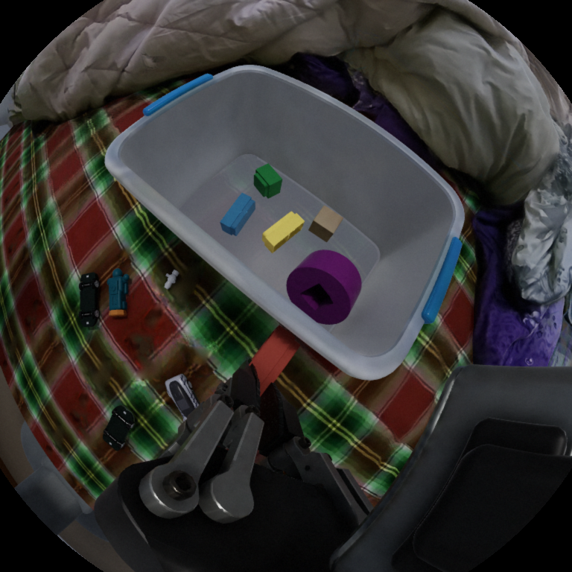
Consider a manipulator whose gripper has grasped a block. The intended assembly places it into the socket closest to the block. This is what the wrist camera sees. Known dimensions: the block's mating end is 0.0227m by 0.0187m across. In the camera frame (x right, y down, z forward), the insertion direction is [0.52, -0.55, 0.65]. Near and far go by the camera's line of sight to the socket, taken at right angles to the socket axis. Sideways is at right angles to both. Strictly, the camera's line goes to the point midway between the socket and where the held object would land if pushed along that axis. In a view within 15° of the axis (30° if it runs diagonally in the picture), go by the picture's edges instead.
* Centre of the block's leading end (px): [287, 336]
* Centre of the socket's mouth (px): [316, 298]
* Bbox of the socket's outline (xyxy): [299, 283, 334, 311]
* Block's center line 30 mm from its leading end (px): [260, 372]
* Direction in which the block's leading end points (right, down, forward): [0.58, -0.72, 0.38]
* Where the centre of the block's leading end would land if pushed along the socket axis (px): [320, 292]
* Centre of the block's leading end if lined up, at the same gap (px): [284, 341]
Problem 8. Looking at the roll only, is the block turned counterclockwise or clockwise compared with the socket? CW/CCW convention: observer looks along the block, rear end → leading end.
Counterclockwise
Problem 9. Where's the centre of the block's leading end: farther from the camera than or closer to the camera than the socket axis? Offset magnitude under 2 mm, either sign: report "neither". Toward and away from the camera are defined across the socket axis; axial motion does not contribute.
Closer
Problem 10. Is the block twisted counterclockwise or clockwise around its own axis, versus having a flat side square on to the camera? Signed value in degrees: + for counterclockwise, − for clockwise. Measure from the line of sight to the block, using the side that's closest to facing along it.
-6
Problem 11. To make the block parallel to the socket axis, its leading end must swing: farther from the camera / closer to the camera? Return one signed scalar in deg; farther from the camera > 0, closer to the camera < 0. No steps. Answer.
19
